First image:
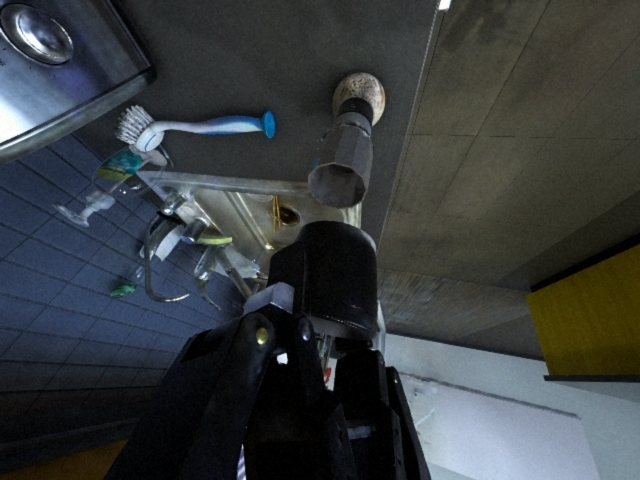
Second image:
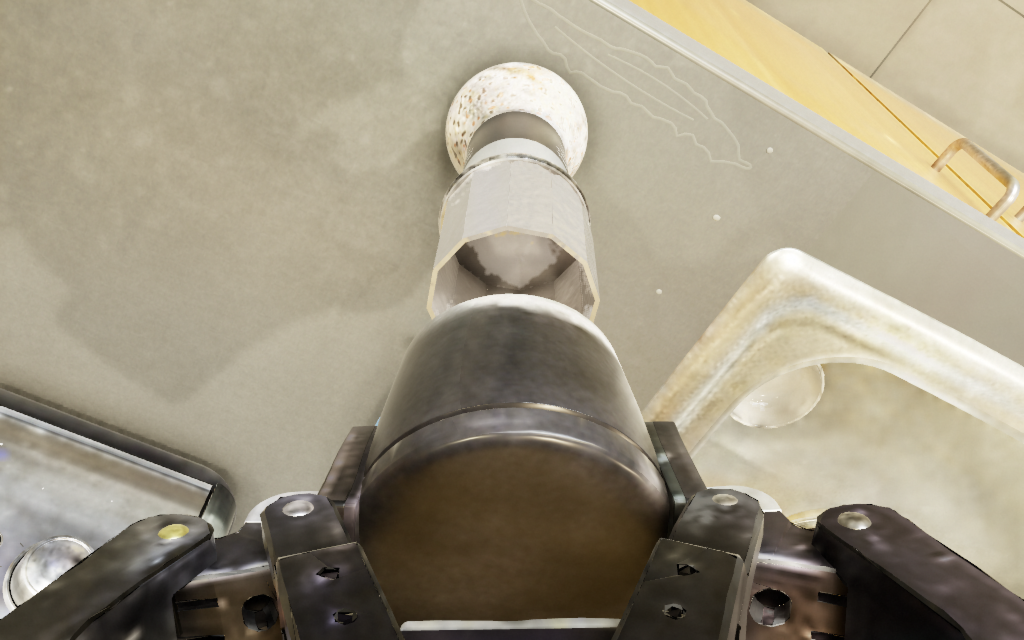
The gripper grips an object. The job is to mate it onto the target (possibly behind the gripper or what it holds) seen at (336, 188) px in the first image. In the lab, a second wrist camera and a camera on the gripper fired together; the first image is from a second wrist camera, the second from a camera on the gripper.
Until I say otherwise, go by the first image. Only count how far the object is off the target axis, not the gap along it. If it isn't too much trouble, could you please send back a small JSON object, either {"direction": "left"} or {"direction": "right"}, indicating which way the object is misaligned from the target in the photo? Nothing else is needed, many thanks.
{"direction": "right"}
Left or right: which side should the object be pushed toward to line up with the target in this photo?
left
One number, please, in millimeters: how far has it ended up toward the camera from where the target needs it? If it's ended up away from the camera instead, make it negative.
+6.6 mm
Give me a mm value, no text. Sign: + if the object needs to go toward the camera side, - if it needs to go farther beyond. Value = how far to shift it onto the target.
-6.6
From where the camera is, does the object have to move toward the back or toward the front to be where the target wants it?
back
